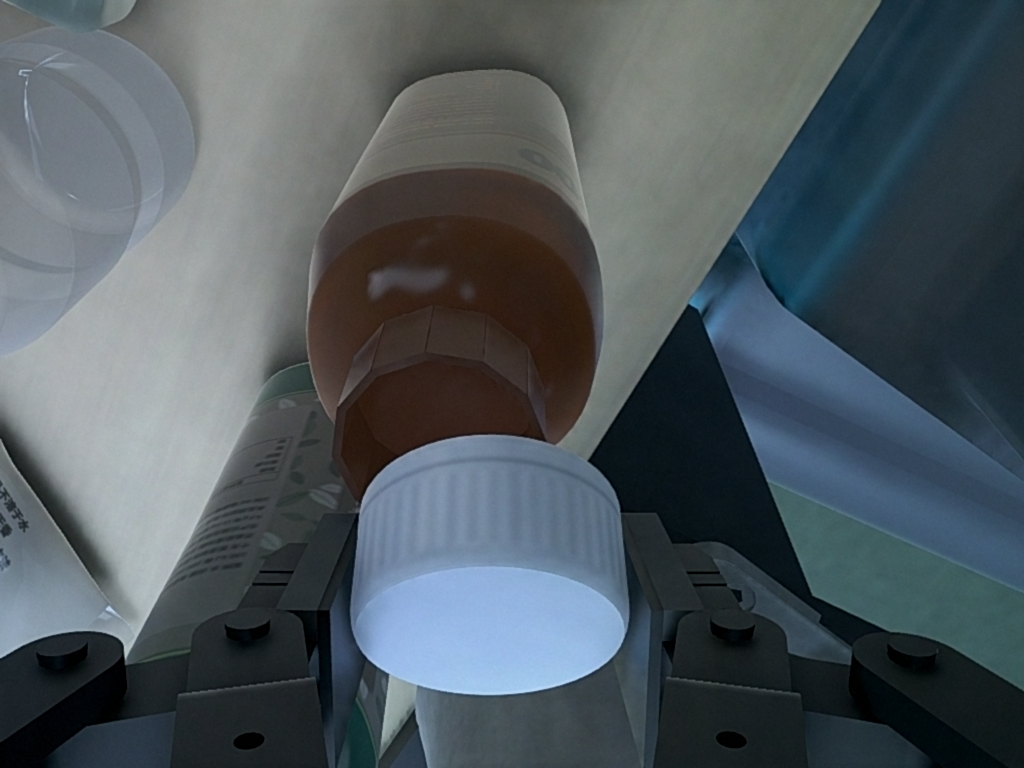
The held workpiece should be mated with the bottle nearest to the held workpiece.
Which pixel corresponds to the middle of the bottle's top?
(438, 448)
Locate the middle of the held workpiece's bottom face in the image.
(490, 510)
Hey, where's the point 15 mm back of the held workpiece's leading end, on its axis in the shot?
(490, 599)
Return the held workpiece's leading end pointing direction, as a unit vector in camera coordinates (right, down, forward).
[-0.01, -0.75, 0.67]
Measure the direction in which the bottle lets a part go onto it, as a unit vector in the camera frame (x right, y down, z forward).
[0.01, -0.47, 0.88]
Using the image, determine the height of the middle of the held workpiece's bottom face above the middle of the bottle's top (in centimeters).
0.69 cm
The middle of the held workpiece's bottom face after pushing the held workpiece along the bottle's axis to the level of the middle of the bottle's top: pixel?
(491, 484)
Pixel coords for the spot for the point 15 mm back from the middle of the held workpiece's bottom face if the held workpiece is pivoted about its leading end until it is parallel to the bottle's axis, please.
(487, 573)
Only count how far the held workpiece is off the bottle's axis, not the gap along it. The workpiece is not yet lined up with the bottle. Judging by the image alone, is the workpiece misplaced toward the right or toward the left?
Toward the right
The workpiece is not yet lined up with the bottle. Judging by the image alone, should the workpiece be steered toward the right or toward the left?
Toward the left
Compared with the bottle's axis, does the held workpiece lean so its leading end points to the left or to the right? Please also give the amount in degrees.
left, 3°
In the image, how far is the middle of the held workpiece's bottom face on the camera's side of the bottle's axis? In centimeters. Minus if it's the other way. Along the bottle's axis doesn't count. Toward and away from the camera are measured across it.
-0.58
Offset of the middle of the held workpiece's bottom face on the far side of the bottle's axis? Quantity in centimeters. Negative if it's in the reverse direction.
0.58
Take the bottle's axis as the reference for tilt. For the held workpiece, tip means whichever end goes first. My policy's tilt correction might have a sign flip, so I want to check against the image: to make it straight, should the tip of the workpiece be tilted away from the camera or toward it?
The tip should be tilted away from the camera.
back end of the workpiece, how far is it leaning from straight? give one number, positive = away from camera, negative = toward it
+20°
